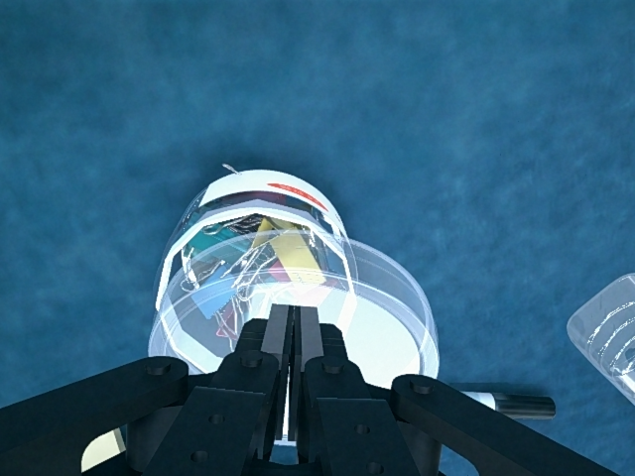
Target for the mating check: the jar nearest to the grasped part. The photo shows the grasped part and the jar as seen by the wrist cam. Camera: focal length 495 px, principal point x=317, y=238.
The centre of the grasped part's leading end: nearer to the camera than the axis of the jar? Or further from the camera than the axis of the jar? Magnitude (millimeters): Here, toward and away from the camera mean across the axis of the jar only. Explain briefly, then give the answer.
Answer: Leading end at x=296, y=332, jar at x=257, y=304
Gap along the axis ≈ 43.3 mm
Pushed straight on, it lands at x=293, y=281
Its miss has a component of 23.3 px nearer to the camera
Scale that way ≈ 1.93 px/mm
Offset = 23.3 / 1.93 = 12.1 mm
Answer: Nearer, 12.1 mm

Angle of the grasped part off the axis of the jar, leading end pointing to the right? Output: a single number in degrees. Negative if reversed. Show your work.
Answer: Leading end at x=296, y=332
10 mm back along its center line: x=295, y=354
If it were straight, that would be at x=297, y=347
The difference has a component of 2.2 px to the left
At about 2.77 px/mm, that's 2.2 / 2.77 = 0.8 mm
Its rear end leans asin(0.8 / 10) = 5° that way, so its leading end points to the right
Answer: +5

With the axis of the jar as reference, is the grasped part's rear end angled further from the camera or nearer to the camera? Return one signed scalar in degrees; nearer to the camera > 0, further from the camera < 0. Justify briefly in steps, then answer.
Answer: If it were straight, the grasped part would be seen about 32° from end-on
It's seen about 50° from end-on
Its rear end leans 50 - 32 = 18° further from the camera, so its leading end points nearer to the camera
Answer: -18

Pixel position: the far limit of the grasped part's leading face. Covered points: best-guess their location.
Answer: x=295, y=406

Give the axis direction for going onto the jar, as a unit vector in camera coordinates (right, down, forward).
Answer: [-0.07, -0.36, 0.93]

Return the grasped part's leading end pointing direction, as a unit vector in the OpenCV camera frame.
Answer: [0.02, -0.64, 0.77]

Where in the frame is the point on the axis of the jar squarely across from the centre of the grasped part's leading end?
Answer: x=253, y=359
